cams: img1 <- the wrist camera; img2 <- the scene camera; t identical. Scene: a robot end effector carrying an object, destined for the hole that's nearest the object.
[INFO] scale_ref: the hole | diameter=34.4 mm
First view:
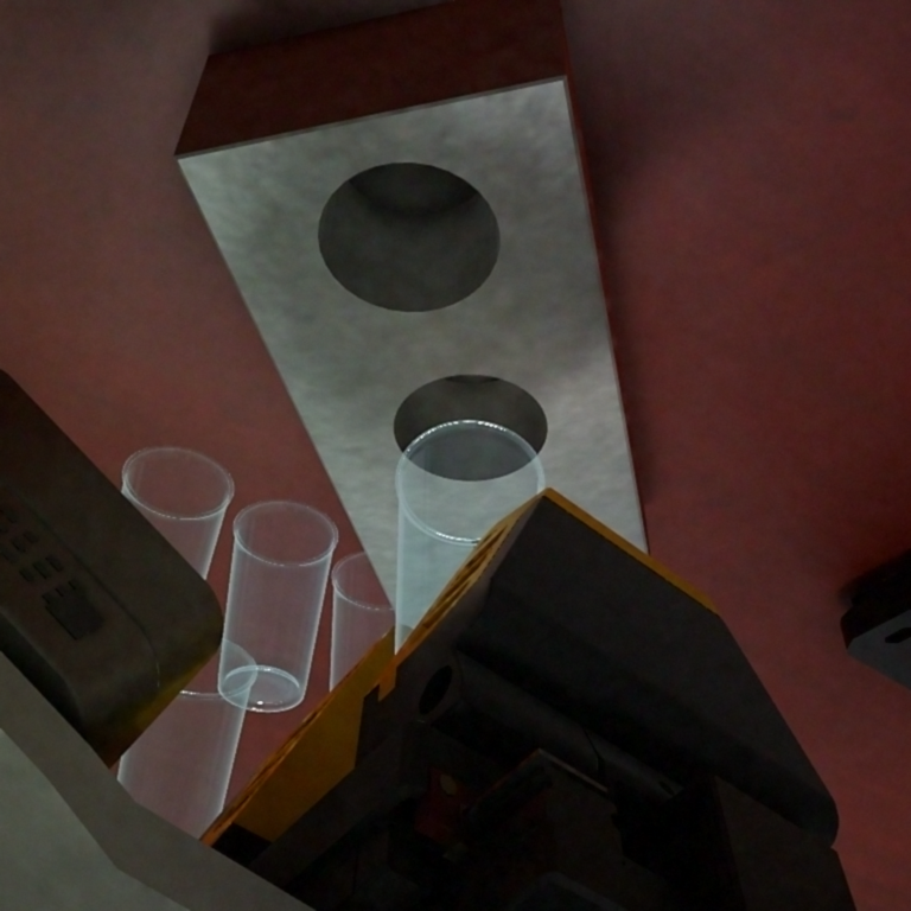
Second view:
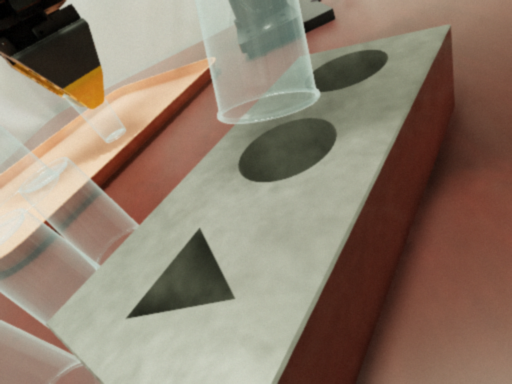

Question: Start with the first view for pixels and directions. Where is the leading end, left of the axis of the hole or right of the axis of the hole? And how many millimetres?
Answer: 0 mm
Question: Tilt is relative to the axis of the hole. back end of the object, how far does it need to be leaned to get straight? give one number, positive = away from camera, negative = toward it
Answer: +15°
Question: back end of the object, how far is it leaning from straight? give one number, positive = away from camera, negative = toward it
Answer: -15°
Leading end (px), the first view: (470,482)
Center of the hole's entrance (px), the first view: (470,430)
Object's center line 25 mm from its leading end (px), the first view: (467,555)
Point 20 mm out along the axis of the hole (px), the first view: (469,499)
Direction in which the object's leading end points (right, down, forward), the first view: [0.03, -0.55, 0.84]
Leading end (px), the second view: (268,106)
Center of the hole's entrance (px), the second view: (285,147)
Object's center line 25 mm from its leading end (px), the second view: (249,15)
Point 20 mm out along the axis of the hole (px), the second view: (262,93)
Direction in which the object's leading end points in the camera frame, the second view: [0.22, 0.86, 0.45]
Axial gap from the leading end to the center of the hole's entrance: 16 mm
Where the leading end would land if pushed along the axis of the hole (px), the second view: (285,147)
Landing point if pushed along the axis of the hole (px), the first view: (470,430)
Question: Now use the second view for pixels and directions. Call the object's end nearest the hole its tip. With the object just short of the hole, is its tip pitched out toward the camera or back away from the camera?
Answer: Out toward the camera
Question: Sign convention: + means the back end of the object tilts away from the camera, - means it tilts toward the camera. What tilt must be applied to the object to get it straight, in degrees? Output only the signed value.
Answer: -9
